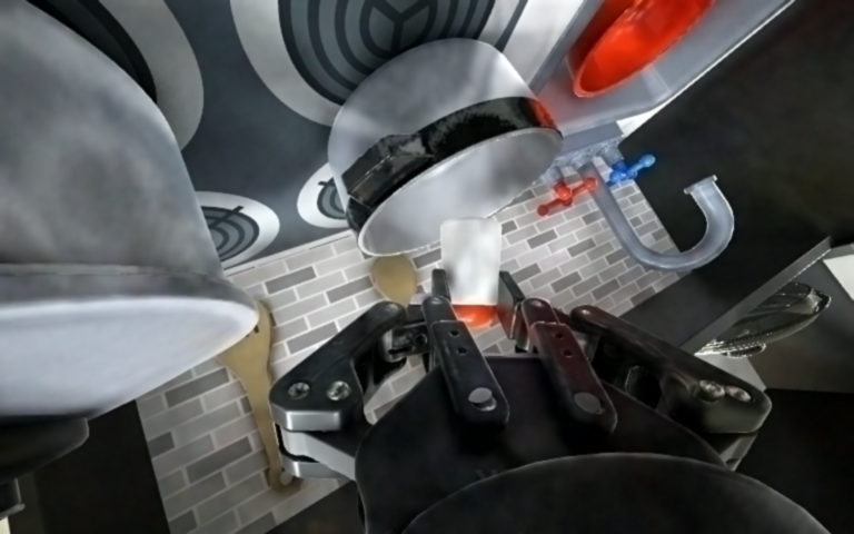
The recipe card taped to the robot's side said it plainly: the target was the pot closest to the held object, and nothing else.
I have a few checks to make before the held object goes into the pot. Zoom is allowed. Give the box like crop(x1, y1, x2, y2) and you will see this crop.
crop(280, 40, 680, 440)
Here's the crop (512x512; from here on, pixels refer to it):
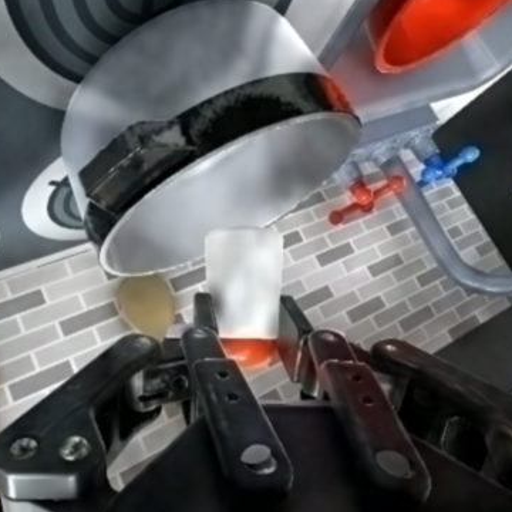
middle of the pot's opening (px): (229, 213)
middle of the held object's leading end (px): (243, 235)
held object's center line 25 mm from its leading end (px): (243, 291)
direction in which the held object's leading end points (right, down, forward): [0.03, -0.99, 0.11]
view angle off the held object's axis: 75°
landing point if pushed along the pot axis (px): (231, 211)
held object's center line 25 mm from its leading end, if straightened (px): (269, 285)

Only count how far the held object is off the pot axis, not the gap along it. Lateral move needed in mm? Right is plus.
-1.3 mm

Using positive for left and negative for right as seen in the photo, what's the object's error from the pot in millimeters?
-1.3 mm

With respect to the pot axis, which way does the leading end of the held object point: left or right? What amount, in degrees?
27° right
